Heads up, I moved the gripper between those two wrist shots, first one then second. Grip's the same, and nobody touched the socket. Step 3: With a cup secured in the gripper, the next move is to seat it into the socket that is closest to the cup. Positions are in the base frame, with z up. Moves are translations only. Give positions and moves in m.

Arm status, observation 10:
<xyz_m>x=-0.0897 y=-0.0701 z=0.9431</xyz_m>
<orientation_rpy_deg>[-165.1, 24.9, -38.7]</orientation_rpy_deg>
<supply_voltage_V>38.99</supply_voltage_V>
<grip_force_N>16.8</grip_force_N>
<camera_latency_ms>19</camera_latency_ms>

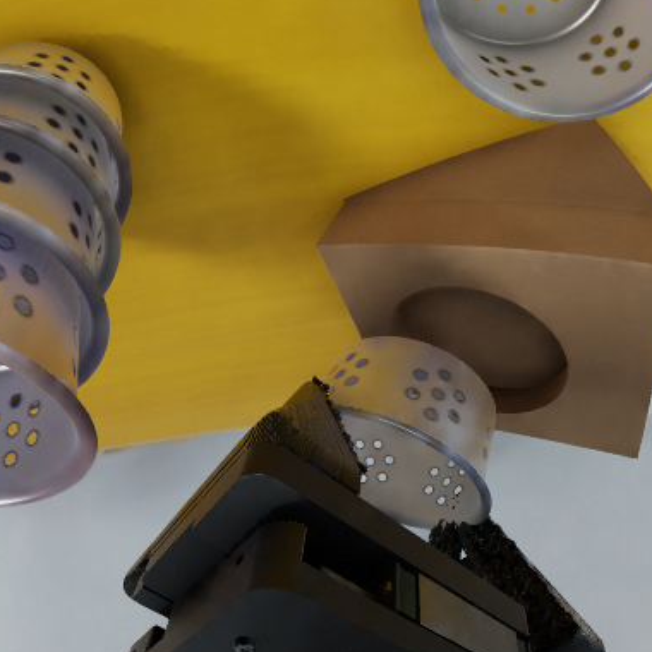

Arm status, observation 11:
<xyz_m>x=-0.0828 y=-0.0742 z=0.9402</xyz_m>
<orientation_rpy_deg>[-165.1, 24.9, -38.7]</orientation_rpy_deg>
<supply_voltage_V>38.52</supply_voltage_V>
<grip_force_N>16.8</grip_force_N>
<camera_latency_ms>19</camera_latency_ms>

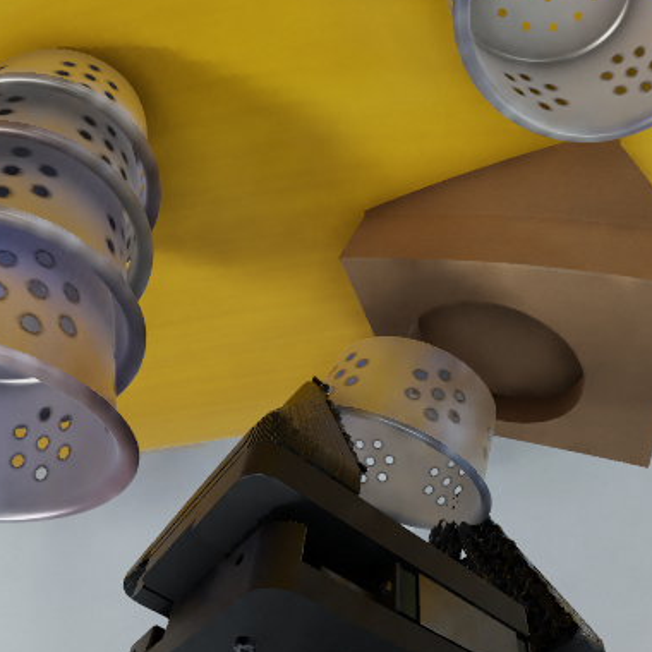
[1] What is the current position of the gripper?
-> x=-0.0828 y=-0.0742 z=0.9402
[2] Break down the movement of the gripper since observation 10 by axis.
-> x=0.0069 y=-0.0041 z=-0.0029
